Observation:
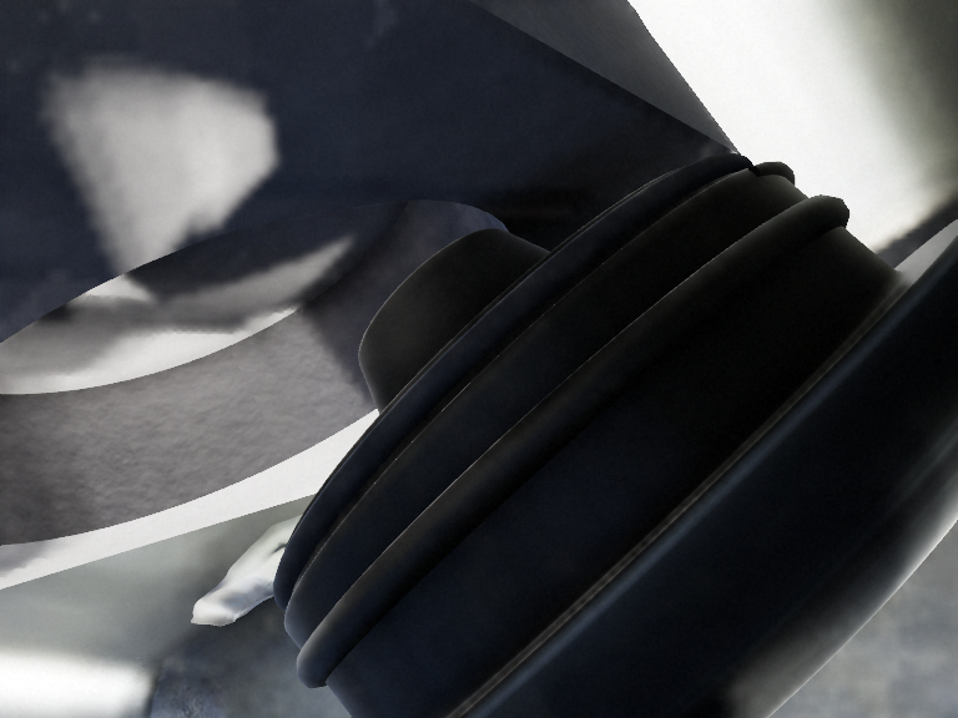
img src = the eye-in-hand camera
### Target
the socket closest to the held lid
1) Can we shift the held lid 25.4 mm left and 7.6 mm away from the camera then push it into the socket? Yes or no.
No. Tilt the held lid's tail end 12.4° left and 2.1° away from the camera, pivoting on its leading end. Then make that move, and slide it straight in.

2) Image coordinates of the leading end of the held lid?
(434, 301)

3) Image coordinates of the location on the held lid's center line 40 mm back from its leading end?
(669, 548)

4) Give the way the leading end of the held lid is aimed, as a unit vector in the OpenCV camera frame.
[-0.67, -0.70, 0.24]

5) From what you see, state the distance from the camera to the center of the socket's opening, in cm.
10.3 cm

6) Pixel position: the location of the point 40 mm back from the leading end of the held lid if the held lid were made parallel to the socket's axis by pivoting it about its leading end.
(606, 596)

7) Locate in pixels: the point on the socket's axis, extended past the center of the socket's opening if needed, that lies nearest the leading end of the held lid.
(262, 413)

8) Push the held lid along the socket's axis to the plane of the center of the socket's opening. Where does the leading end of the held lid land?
(422, 280)

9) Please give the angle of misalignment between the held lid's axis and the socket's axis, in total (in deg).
12.6°
